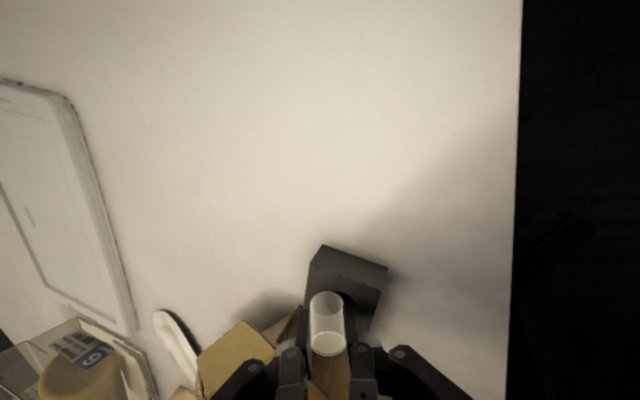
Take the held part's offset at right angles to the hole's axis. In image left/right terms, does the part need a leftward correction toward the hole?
No
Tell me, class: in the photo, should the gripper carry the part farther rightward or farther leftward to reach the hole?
It should carry it farther rightward.
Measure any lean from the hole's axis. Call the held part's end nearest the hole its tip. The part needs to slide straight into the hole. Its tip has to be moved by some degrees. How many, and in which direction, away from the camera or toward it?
8.4 degrees, toward the camera.
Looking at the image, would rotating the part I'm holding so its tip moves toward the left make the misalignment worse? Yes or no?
Yes
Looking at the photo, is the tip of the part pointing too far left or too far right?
It's pointing too far left.
